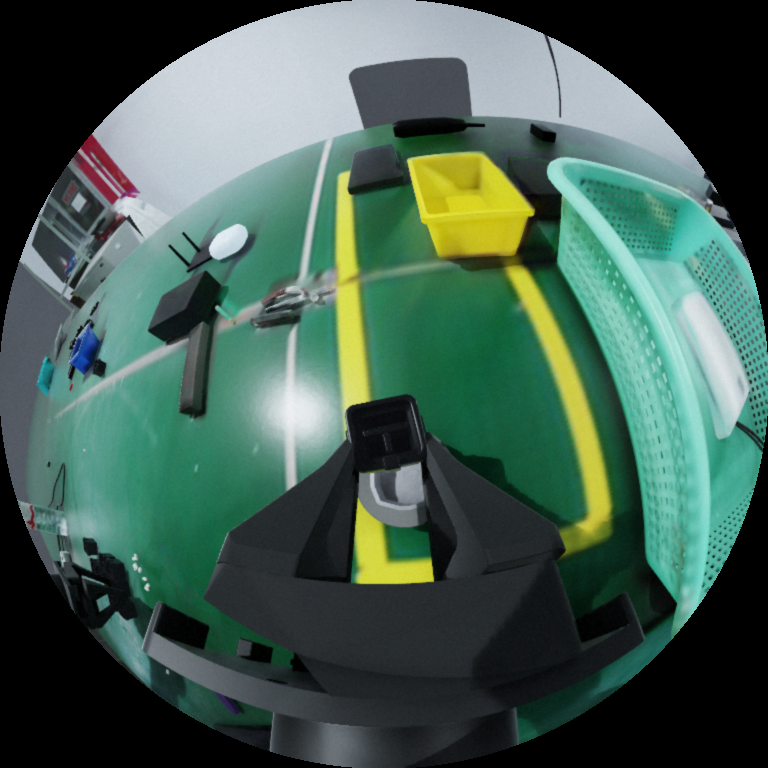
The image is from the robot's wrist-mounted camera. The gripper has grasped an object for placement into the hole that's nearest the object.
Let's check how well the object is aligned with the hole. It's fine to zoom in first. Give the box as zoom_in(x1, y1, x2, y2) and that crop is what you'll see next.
zoom_in(320, 360, 500, 540)
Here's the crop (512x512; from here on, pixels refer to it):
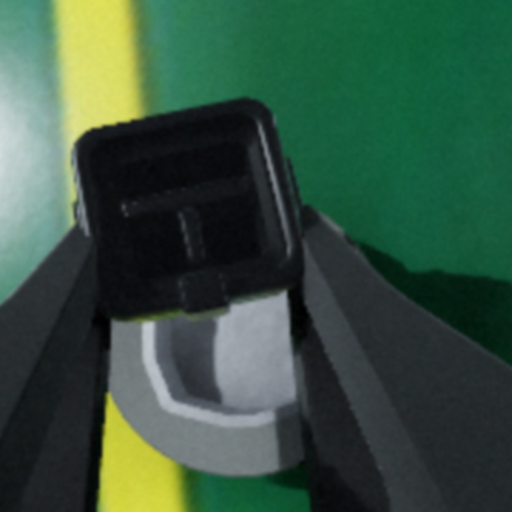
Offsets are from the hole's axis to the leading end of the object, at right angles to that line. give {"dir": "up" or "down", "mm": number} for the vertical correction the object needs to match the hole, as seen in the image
{"dir": "down", "mm": 16.4}
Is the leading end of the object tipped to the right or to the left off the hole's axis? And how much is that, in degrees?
Left, 8°
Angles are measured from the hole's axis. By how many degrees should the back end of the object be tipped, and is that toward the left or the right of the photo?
8°, toward the left.
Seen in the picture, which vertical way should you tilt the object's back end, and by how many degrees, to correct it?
Down, 3°
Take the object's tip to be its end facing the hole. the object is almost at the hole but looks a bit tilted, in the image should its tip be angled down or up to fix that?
its tip should be angled up.
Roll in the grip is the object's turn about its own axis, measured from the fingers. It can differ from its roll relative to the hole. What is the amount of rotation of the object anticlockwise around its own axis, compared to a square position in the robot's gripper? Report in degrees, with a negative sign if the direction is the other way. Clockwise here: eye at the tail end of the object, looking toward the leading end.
10
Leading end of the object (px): [194, 236]
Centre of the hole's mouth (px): [238, 333]
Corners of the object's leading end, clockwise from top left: [102, 179], [256, 147], [291, 293], [127, 326]
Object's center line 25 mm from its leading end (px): [185, 201]
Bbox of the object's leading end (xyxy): [102, 147, 291, 326]
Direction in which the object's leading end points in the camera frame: [0.06, 0.40, 0.91]
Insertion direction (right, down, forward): [0.20, 0.34, 0.92]
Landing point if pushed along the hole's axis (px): [223, 256]
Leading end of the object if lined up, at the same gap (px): [212, 333]
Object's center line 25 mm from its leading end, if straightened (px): [160, 211]
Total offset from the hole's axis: 16.7 mm
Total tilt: 8°
